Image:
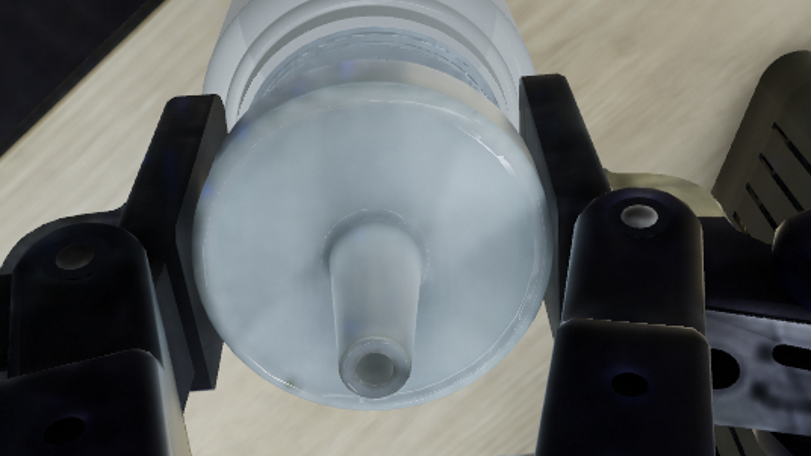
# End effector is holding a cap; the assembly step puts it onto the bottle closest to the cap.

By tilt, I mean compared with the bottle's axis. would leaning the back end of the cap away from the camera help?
yes
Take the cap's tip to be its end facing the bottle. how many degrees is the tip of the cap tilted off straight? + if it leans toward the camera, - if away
-7°
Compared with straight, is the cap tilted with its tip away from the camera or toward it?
It's tilted with its tip away from the camera.
